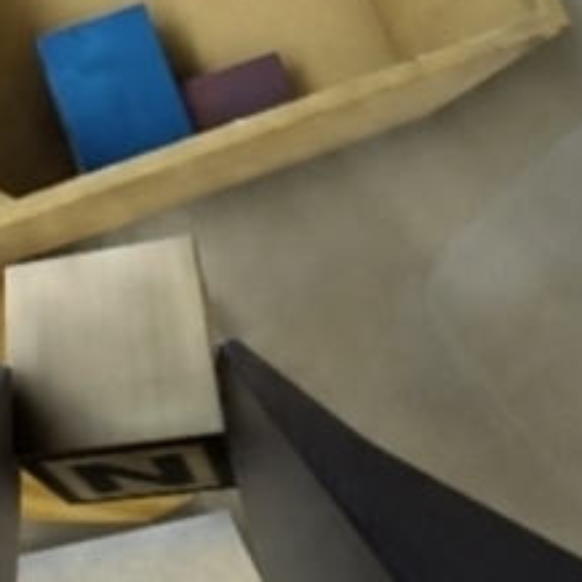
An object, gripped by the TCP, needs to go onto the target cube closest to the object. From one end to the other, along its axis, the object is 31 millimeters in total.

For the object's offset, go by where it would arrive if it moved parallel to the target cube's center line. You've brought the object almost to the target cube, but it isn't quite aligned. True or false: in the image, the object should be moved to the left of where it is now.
False

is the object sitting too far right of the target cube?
no

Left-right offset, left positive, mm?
2.0 mm

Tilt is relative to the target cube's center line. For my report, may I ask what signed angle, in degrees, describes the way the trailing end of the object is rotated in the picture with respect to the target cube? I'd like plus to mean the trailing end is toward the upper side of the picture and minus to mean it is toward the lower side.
+24°

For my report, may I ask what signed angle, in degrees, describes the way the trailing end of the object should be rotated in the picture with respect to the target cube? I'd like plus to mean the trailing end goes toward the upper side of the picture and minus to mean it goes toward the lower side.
-24°

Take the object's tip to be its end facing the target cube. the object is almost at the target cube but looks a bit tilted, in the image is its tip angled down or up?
its tip is angled down.

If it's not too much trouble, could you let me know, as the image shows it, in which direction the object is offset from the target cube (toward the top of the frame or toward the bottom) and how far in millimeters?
Toward the top of the frame, 7.7 mm

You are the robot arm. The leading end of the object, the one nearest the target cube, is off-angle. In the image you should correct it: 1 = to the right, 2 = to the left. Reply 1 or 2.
2
